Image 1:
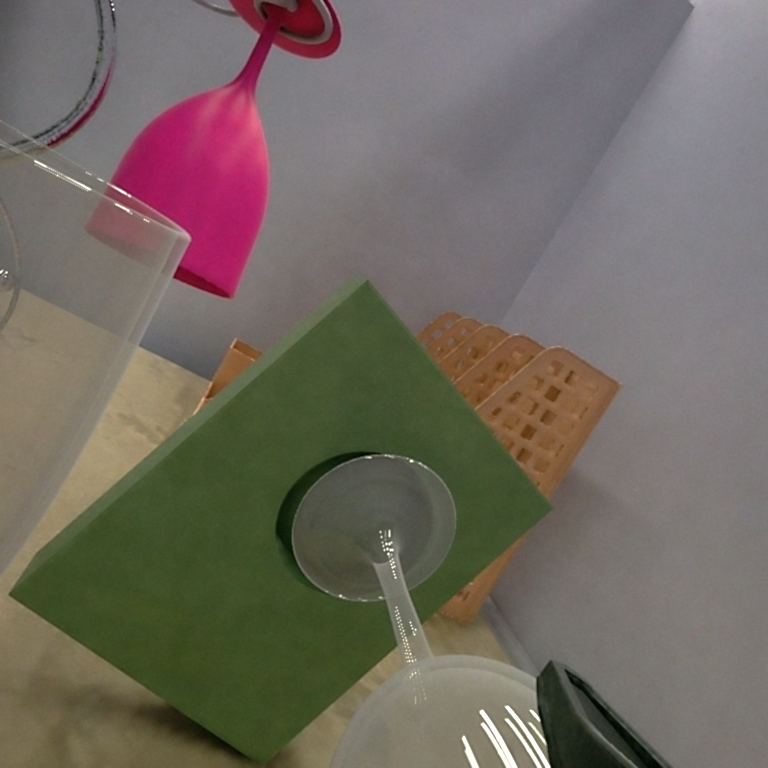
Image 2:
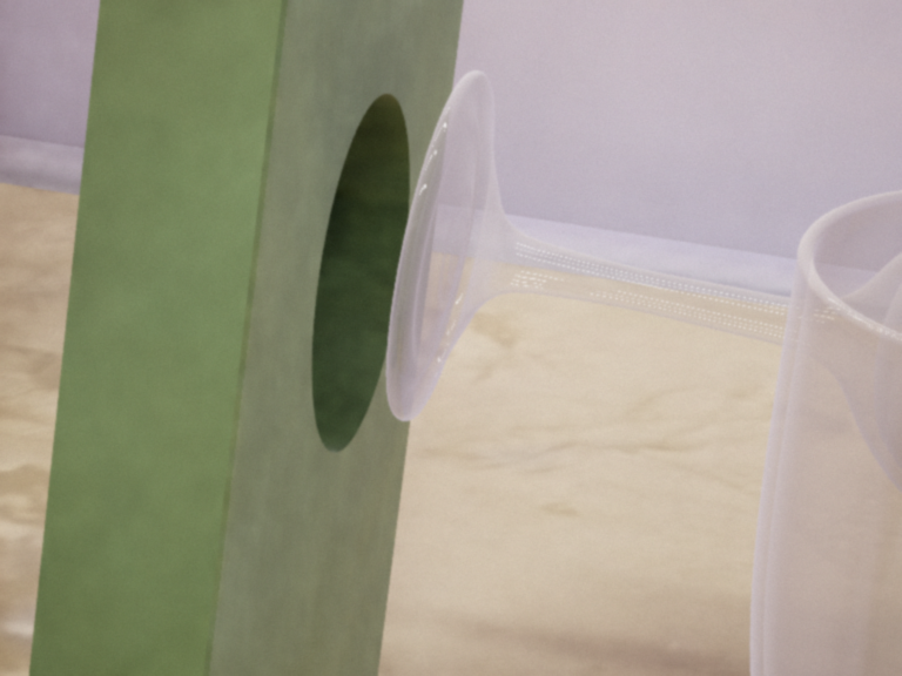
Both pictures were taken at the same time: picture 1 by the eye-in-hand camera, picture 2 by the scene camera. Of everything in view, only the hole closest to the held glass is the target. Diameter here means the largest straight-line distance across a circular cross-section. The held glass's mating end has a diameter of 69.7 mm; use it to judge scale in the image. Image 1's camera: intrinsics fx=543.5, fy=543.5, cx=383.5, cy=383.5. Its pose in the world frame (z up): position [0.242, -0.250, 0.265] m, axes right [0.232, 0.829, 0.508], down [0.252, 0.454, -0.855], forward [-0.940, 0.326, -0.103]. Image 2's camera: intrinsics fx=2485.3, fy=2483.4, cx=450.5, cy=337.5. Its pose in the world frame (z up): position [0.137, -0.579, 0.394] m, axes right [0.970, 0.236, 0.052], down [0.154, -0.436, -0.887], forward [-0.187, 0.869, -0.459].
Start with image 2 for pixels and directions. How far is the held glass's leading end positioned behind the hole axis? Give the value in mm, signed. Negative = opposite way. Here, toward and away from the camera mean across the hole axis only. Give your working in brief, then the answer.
Image 2: leading end at x=434, y=245, hole at x=363, y=273
Image 1: leading end at x=375, y=528, hole at x=356, y=526
Let g be the gap along the axis, d the offset away from image 2's camera, and s the offset downward in image 2
s ≈ -7.7 mm
In image 2 it looks 12.8 mm out along the axis: 0.97 g + 0.22 d = 12.8
In image 1 it looks 3.9 mm out along the axis: 0.52 g + 0.83 d + 0.22 s = 3.9
Solving: g = 13.6 mm, d = -1.8 mm
Answer: -1.8

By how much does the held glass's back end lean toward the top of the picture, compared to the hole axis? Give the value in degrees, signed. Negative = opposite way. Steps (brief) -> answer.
Leading end at x=434, y=245
50 mm back along its center line: x=685, y=299
If it were straight, that would be at x=688, y=283
The difference has a component of 16.4 px toward the bottom of the picture
At about 5.22 px/mm, that's 16.4 / 5.22 = 3.1 mm
Its back end leans asin(3.1 / 50) = 4° that way, so its leading end points toward the top of the picture
Answer: -4

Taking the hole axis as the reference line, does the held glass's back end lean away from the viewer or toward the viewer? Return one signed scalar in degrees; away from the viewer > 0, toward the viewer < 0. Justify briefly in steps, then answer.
If it were straight, the held glass would be seen about 79° from end-on
It's seen about 80° from end-on
Its back end leans 80 - 79 = 1° away from the viewer, so its leading end points toward the viewer
Answer: 1

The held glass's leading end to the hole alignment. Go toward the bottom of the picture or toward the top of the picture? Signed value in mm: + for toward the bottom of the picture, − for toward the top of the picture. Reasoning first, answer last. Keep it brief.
Leading end at x=434, y=245, hole at x=363, y=273
Gap along the axis ≈ 13.6 mm
Pushed straight in, it lands at x=367, y=234
Its miss has a component of 39.2 px toward the top of the picture
Scale that way ≈ 5.09 px/mm
Offset = 39.2 / 5.09 = 7.7 mm
Answer: 7.7
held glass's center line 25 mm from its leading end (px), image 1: x=387, y=565
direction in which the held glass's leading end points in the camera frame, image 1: [-0.19, -0.31, 0.93]
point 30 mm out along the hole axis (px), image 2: x=512, y=296
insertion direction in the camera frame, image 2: [-0.97, -0.15, 0.19]
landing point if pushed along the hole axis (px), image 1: x=368, y=513

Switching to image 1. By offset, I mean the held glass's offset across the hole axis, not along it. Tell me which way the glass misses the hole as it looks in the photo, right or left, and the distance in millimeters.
Right, 7.1 millimeters

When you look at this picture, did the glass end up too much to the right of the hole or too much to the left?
right

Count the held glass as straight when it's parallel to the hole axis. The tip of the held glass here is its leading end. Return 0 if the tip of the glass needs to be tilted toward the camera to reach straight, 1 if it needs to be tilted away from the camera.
1

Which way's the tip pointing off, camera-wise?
Toward the camera.
